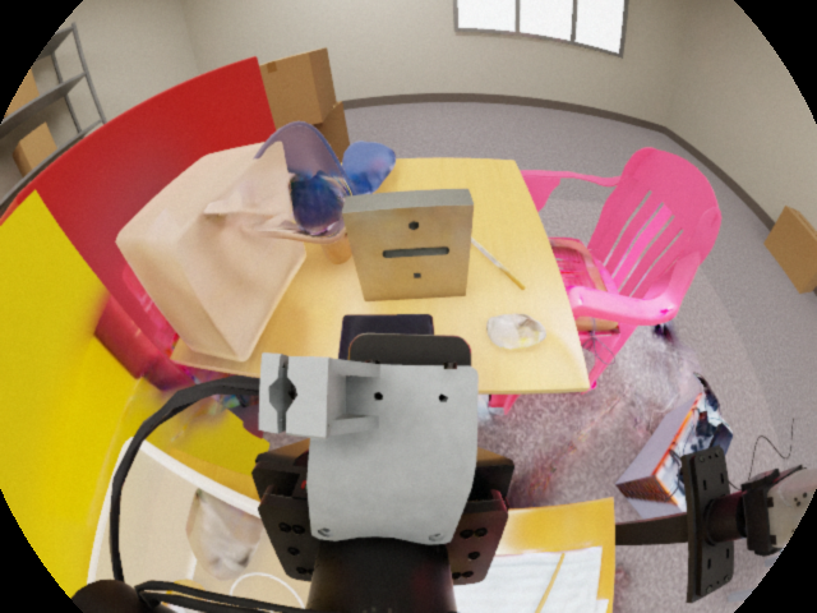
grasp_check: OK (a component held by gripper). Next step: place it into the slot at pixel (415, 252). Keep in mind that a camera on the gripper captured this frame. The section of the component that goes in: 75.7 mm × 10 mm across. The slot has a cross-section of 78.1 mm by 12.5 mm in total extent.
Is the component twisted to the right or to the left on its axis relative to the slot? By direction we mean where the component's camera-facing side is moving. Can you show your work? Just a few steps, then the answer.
Across its leading end, its midline runs from [344, 316] to [431, 315]
Matched to the slot, that would run from [345, 318] to [431, 313]
So it's rolled about 5° to the right
So: right

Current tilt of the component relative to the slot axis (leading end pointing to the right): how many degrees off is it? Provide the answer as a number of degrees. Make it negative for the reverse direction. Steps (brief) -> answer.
Leading end at [387, 316]
10 mm back along its center line: [387, 325]
If it were straight, that would be at [387, 325]
The difference has a component of 0.3 px to the right
At about 1.22 px/mm, that's 0.3 / 1.22 = 0.2 mm
Its tail end leans asin(0.2 / 10) = 1° that way, so its leading end points to the left
So: -1

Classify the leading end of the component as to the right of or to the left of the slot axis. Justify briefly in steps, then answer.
Leading end at [387, 316], slot at [415, 252]
Gap along the axis ≈ 115.7 mm
Pushed straight in, it lands at [391, 232]
Its miss has a component of 24.2 px to the left
Scale that way ≈ 0.89 px/mm
Offset = 24.2 / 0.89 = 27.2 mm
So: left

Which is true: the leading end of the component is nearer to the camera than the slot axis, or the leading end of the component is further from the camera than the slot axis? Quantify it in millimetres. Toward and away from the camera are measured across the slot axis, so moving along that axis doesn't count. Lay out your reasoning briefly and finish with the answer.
Leading end at [387, 316], slot at [415, 252]
Gap along the axis ≈ 115.7 mm
Pushed straight in, it lands at [391, 232]
Its miss has a component of 20.1 px nearer to the camera
Scale that way ≈ 0.69 px/mm
Offset = 20.1 / 0.69 = 29.1 mm
So: 29.1 mm nearer
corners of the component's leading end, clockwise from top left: [343, 313], [431, 312], [430, 318], [344, 319]
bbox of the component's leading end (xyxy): [343, 312, 431, 319]
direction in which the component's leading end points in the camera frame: [-0.03, -0.77, 0.63]
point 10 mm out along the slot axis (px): [415, 258]
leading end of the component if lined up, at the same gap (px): [418, 335]
